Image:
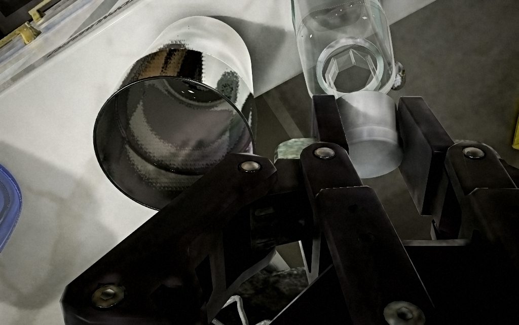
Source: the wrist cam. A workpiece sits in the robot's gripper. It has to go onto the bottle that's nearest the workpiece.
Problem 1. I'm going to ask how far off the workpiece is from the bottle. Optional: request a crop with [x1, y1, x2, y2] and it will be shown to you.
[260, 30, 420, 190]
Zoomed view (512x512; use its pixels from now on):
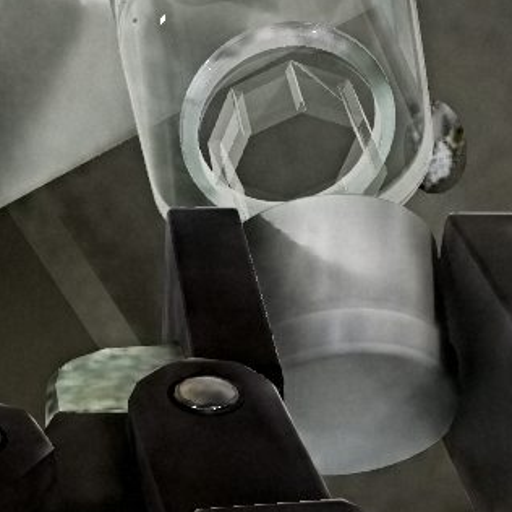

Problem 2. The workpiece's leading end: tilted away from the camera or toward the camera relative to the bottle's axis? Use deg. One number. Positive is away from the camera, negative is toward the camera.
-23

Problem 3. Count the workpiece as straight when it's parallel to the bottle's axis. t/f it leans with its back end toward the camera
false

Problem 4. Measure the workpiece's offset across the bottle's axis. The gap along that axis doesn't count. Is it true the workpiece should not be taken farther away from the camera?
Yes

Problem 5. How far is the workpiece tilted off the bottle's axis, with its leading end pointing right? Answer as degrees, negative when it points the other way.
6

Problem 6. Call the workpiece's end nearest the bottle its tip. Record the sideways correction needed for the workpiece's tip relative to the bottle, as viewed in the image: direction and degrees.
Left, 6°
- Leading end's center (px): (322, 264)
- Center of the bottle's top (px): (300, 179)
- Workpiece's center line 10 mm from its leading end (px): (332, 343)
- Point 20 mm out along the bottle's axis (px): (325, 268)
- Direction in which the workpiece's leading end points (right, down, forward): [0.00, -0.85, 0.53]
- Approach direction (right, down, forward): [0.03, -0.56, 0.83]
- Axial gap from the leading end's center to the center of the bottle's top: 10.6 mm
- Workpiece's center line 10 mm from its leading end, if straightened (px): (335, 312)
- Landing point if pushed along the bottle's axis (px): (309, 217)
